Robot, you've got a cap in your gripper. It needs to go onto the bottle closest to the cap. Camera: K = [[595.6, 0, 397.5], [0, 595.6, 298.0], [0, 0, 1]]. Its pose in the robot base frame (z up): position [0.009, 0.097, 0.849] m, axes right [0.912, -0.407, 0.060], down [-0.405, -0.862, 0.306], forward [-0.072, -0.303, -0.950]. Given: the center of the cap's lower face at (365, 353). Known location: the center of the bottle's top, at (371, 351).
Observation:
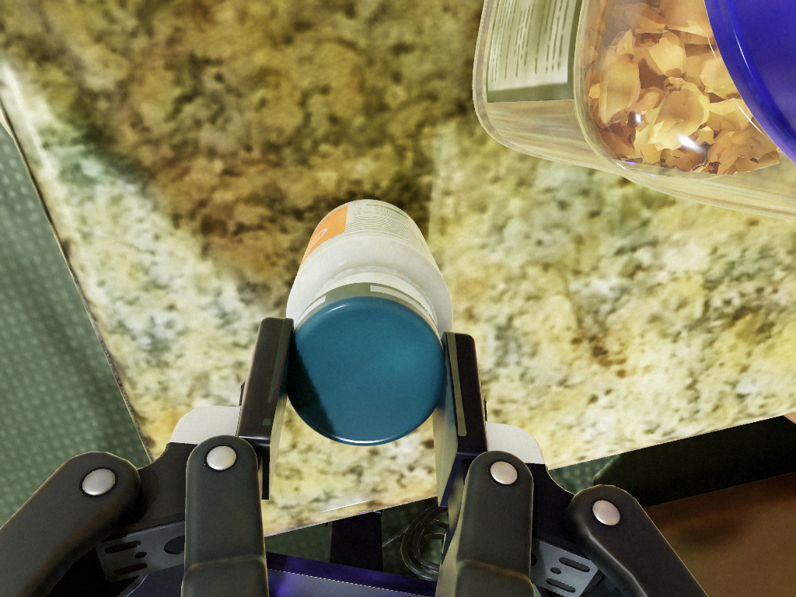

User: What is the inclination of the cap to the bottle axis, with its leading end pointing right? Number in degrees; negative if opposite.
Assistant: 0.0
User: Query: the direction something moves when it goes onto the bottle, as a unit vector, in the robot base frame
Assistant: [0.00, 0.00, -1.00]
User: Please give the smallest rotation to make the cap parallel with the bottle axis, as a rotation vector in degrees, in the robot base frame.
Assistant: [0, 0, 0]
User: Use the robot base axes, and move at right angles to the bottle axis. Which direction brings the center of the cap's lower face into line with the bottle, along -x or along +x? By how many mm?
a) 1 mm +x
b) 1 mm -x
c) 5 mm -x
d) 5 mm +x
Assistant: a
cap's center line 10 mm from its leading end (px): (365, 370)
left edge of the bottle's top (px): (301, 353)
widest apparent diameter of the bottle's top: 139 px
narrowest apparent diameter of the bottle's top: 127 px
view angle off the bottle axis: 22.9°
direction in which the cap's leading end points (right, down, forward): [-0.06, -0.31, 0.95]
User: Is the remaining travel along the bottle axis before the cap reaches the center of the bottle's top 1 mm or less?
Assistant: no
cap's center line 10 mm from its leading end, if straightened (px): (365, 370)
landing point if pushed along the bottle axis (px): (365, 349)
